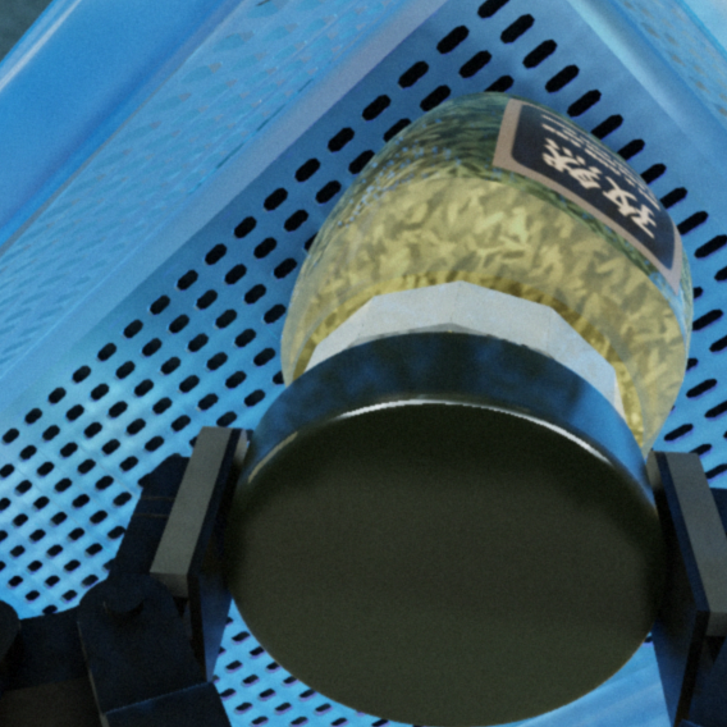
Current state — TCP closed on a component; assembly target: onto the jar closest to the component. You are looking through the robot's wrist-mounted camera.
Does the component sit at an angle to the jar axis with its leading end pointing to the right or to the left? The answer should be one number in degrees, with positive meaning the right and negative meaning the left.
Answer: -7
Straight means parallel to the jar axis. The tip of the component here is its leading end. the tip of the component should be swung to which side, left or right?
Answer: right
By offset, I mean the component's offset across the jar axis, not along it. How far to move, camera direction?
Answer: 0.6 mm toward the camera.
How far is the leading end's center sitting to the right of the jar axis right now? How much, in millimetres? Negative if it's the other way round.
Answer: -0.4
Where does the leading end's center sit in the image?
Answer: (440, 502)
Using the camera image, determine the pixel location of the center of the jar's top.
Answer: (449, 476)
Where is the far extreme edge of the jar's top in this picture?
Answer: (422, 602)
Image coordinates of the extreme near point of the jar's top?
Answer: (480, 327)
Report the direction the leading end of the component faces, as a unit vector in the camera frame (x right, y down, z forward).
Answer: [0.12, -0.48, 0.87]
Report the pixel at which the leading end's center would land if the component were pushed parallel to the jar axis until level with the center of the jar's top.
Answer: (445, 478)
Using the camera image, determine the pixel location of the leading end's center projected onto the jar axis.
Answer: (444, 500)
